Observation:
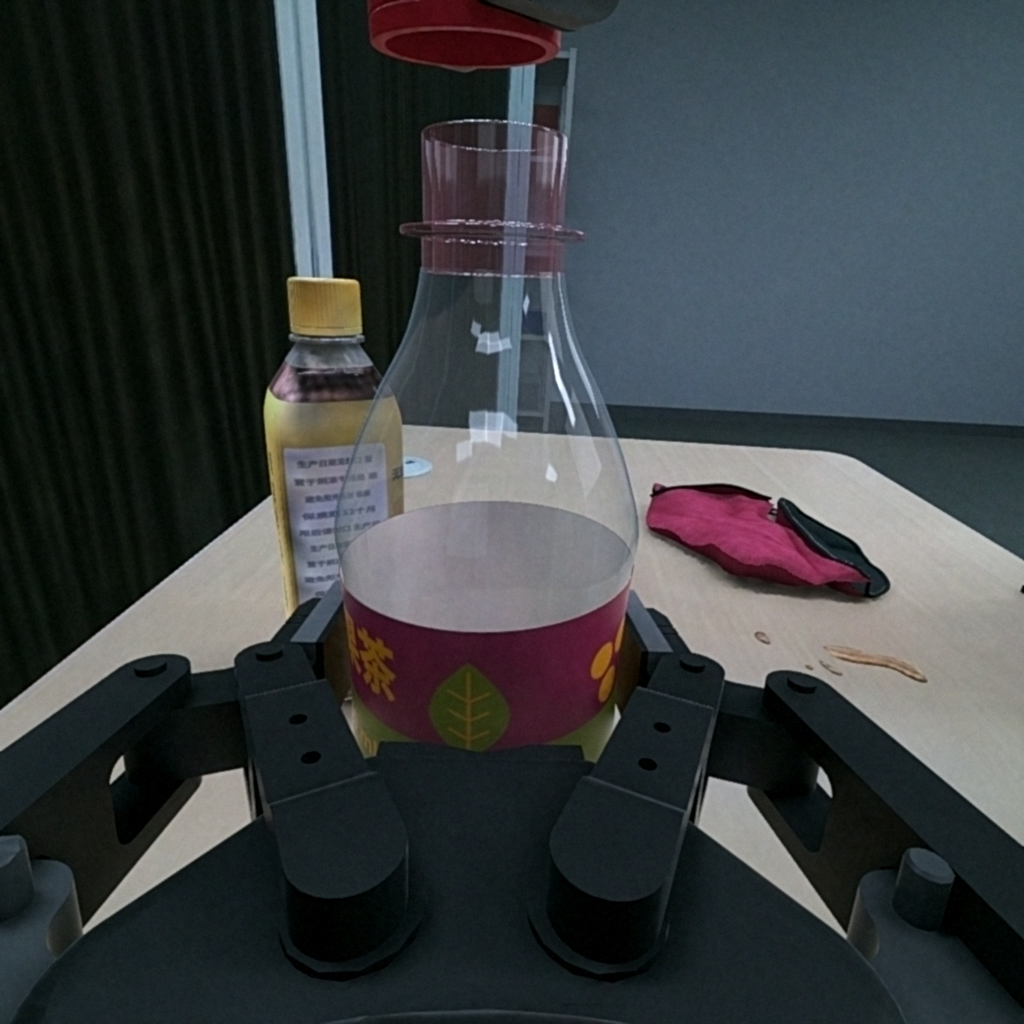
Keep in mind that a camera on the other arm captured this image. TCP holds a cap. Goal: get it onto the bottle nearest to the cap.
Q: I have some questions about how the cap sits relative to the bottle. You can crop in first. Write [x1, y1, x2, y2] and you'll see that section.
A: [280, 0, 610, 330]
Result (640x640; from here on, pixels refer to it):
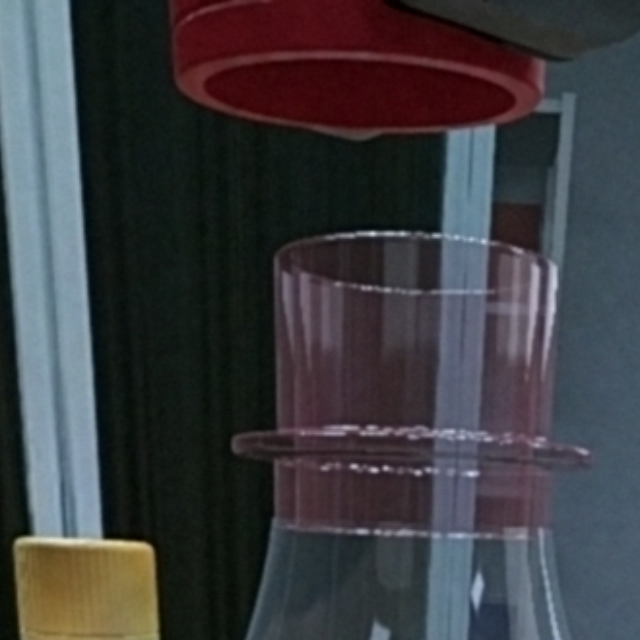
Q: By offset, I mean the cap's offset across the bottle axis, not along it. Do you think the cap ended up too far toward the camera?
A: Yes
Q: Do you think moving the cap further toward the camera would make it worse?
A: Yes
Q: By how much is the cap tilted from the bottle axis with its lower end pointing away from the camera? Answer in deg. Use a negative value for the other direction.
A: 6
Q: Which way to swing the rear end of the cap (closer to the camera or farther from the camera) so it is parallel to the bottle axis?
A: farther
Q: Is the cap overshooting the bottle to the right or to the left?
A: left
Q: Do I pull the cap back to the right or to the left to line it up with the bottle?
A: right
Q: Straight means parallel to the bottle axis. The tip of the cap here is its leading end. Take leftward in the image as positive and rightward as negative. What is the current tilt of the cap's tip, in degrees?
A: -2°
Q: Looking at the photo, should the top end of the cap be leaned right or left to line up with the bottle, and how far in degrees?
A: Right, 2°
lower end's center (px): (361, 97)
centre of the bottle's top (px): (418, 264)
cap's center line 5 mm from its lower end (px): (360, 17)
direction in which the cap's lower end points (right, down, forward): [-0.03, 0.88, 0.48]
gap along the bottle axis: 10.8 mm
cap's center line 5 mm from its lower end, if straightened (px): (362, 20)
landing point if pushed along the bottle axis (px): (358, 254)
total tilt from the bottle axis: 6°
